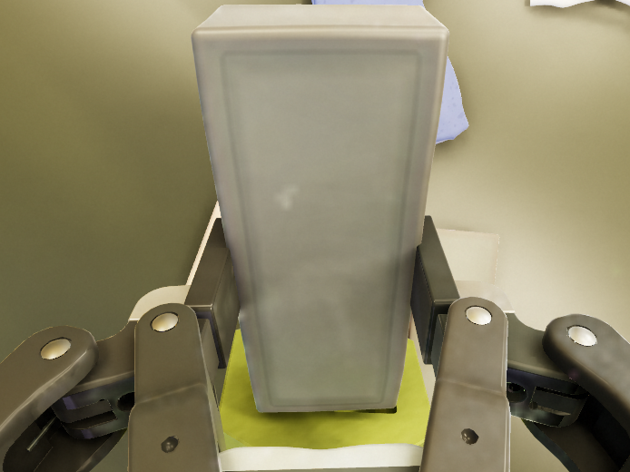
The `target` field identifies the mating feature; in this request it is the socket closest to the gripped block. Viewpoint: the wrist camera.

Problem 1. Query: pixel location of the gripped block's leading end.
[326, 378]

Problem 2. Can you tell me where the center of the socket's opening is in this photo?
[327, 377]

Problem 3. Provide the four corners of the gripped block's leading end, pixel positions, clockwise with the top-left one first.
[265, 349], [386, 346], [396, 411], [256, 415]

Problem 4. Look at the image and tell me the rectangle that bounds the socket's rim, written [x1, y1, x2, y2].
[257, 344, 397, 414]

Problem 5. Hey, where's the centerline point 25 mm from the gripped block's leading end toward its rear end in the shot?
[326, 334]

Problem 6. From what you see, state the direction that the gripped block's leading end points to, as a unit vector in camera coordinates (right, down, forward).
[-0.01, 0.81, 0.59]

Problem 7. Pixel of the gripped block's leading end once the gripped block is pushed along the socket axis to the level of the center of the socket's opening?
[324, 393]

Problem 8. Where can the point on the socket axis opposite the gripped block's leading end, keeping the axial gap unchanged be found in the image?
[330, 362]

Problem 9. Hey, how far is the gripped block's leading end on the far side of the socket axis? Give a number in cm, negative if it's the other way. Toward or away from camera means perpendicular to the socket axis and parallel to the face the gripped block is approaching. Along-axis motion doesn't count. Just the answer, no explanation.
-0.80

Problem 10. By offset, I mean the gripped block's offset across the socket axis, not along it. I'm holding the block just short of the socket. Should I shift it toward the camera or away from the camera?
I should shift it away from the camera.

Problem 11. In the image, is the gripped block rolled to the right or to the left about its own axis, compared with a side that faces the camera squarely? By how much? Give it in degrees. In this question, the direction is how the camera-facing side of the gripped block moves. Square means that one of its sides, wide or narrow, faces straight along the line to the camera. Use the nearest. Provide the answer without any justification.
0°

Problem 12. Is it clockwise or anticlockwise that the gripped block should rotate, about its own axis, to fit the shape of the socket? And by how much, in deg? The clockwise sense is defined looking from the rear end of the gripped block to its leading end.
1° anticlockwise

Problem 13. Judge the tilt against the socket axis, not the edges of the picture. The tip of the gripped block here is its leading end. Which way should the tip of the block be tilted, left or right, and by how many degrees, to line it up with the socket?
Left, 7 degrees

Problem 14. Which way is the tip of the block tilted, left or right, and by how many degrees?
Right, 7 degrees

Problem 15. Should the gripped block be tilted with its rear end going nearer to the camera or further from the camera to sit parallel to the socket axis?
Further

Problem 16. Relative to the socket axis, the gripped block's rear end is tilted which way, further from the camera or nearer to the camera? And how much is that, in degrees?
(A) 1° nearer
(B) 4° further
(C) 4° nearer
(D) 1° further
C
